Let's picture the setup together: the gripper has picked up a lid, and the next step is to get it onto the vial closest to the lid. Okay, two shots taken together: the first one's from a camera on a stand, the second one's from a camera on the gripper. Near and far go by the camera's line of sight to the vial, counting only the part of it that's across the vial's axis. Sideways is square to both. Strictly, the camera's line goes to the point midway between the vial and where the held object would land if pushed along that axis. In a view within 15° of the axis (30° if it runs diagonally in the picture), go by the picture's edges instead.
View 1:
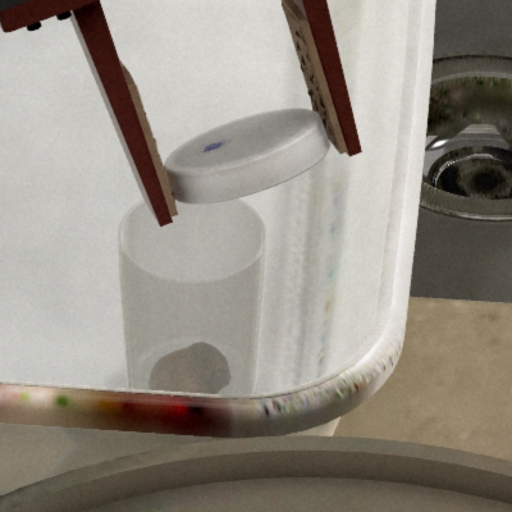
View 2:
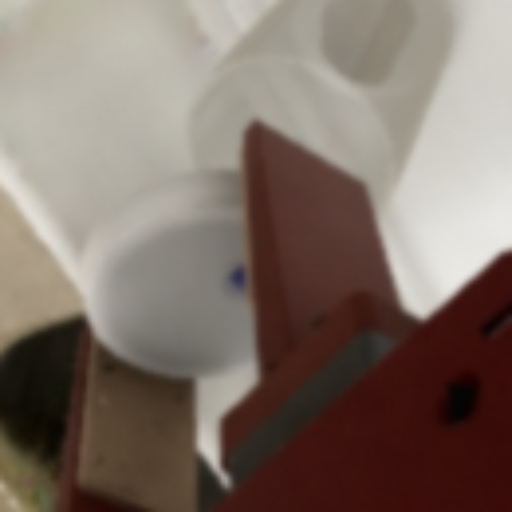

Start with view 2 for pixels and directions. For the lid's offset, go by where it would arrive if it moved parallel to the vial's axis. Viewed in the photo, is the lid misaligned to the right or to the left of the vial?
Left

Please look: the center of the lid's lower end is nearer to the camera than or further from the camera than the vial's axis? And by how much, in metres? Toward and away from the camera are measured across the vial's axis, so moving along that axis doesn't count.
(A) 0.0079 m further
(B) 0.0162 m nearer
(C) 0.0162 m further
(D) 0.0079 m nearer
C

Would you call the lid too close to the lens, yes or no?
No

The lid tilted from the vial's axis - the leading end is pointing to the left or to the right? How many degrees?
27° left

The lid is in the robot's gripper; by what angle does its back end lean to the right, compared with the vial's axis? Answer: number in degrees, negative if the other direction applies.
27
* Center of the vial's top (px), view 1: (192, 233)
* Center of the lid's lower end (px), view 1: (251, 170)
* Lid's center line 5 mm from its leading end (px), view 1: (245, 153)
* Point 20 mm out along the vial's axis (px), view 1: (192, 174)
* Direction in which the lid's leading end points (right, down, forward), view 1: [0.30, 0.90, 0.30]
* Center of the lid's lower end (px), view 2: (204, 264)
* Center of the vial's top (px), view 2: (286, 157)
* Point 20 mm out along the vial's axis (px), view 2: (246, 220)
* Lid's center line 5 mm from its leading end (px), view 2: (207, 283)
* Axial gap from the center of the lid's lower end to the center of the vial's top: 0.0174 m
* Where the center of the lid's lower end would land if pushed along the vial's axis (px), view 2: (240, 210)
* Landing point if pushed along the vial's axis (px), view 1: (250, 221)

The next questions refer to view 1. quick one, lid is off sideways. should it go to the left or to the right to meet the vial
to the left
